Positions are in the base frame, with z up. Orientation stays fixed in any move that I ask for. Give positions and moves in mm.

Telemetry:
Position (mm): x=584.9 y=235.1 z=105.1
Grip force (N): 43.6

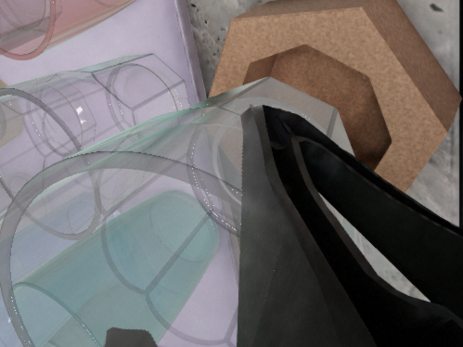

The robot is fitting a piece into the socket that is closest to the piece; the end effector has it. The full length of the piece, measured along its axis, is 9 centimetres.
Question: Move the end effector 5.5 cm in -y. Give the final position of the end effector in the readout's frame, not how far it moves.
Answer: x=584.9 y=180.1 z=105.1
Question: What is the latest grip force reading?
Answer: 43.6 N
